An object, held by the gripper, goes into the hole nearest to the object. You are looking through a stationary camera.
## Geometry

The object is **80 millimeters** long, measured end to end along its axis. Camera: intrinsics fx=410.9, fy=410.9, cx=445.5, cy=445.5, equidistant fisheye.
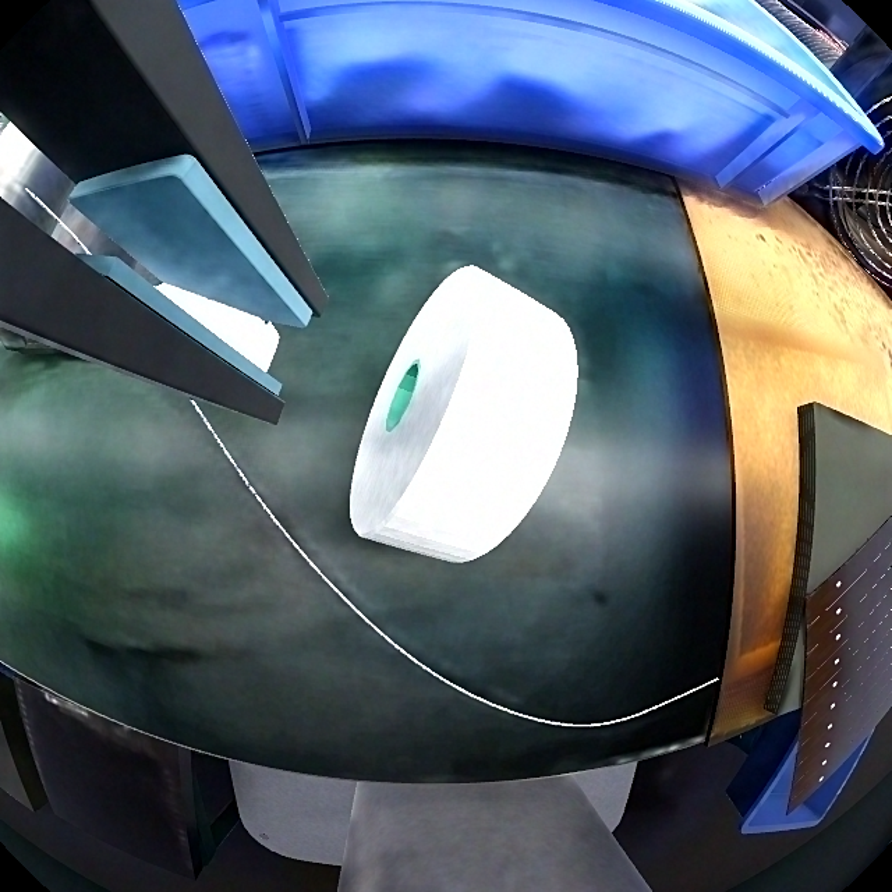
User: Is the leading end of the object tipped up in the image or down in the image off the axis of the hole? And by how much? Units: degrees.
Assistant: Up, 1°
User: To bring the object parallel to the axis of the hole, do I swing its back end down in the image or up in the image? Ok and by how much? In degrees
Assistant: Up, 1°
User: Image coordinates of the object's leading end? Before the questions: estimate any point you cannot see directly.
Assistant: (270, 356)
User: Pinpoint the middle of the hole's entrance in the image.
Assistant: (402, 395)
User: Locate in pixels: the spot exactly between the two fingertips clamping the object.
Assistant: (235, 341)
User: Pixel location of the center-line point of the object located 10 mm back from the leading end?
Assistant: (223, 338)
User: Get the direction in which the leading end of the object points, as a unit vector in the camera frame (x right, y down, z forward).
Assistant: [0.88, 0.33, 0.35]
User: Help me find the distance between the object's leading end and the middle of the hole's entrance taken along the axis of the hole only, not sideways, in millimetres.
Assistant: 26.9 mm
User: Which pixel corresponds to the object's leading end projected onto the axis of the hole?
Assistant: (276, 343)
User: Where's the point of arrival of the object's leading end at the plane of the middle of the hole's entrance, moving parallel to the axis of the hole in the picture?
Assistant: (399, 408)
